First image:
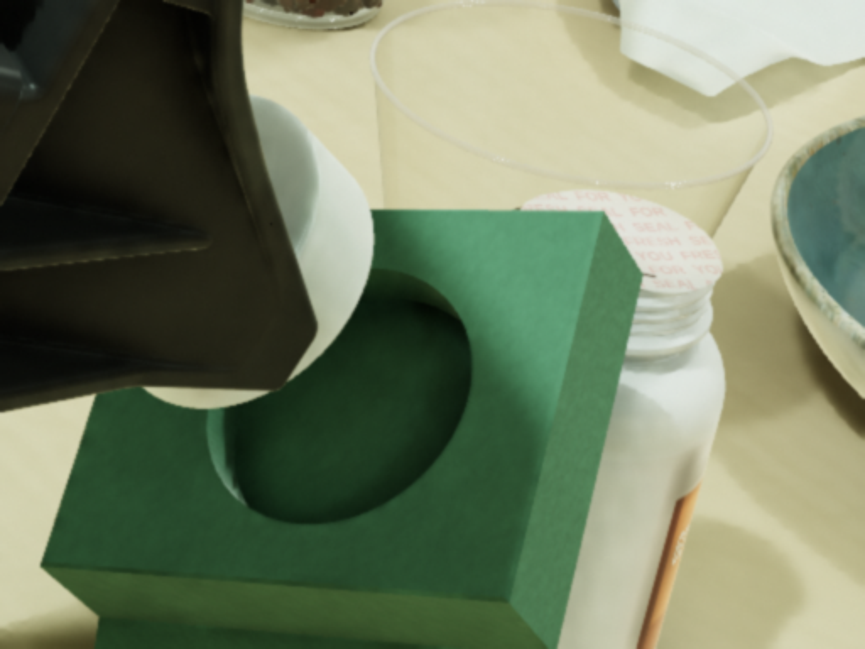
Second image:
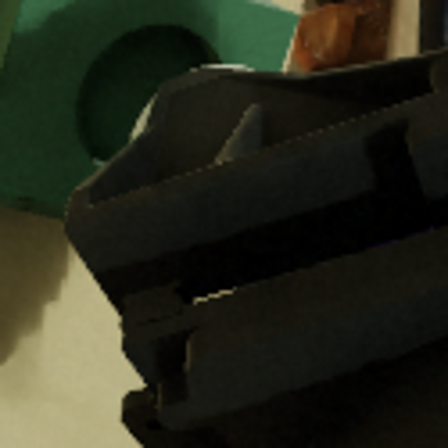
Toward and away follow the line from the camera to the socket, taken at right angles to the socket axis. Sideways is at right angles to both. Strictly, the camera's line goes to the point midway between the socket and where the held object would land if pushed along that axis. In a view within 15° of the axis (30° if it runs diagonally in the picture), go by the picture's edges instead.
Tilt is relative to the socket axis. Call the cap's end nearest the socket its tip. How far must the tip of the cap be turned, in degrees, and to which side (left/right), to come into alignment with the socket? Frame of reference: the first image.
3 degrees, left
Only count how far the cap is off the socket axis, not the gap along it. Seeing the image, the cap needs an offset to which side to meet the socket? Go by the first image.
The left
